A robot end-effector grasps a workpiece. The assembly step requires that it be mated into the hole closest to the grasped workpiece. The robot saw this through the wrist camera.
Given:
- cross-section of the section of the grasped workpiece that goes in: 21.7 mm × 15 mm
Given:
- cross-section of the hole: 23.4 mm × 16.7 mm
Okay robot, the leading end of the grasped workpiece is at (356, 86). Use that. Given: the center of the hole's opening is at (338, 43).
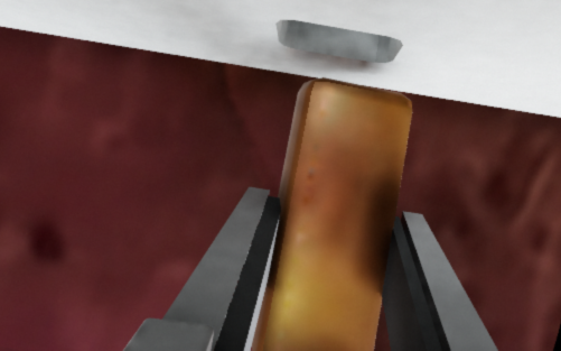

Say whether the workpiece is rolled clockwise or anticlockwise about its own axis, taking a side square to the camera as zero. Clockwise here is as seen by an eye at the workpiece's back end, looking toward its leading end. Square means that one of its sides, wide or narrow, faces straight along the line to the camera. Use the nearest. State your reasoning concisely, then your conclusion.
Across its leading end, its midline runs from (307, 76) to (403, 96)
Square to the camera, that would run from (306, 78) to (406, 95)
So it's rolled about 15° clockwise
Final answer: Clockwise
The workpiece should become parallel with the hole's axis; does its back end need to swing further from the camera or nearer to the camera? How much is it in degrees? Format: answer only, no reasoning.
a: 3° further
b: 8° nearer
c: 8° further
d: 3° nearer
b
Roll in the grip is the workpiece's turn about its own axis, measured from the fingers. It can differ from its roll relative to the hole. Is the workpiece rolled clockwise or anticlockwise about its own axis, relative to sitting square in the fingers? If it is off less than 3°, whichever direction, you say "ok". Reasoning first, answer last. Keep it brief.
Across its leading end, its midline runs from (307, 76) to (403, 96)
Square in the fingers, that would run from (306, 77) to (406, 95)
So it's rolled about 10° clockwise
Final answer: Clockwise
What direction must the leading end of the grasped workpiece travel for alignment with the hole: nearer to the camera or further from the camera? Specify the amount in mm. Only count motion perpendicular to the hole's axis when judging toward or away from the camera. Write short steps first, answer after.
Leading end at (356, 86), hole at (338, 43)
Gap along the axis ≈ 6.5 mm
Pushed straight in, it lands at (361, 56)
Its miss has a component of 9.4 px further from the camera
Scale that way ≈ 1.58 px/mm
Offset = 9.4 / 1.58 = 5.9 mm
Final answer: 5.9 mm nearer
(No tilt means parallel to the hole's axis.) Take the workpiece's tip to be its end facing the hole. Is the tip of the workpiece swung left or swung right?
It's swung right.
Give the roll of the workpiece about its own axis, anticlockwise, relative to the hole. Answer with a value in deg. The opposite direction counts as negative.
-11
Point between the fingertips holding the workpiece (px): (331, 234)
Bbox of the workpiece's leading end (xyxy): [301, 73, 416, 97]
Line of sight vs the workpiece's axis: 84°
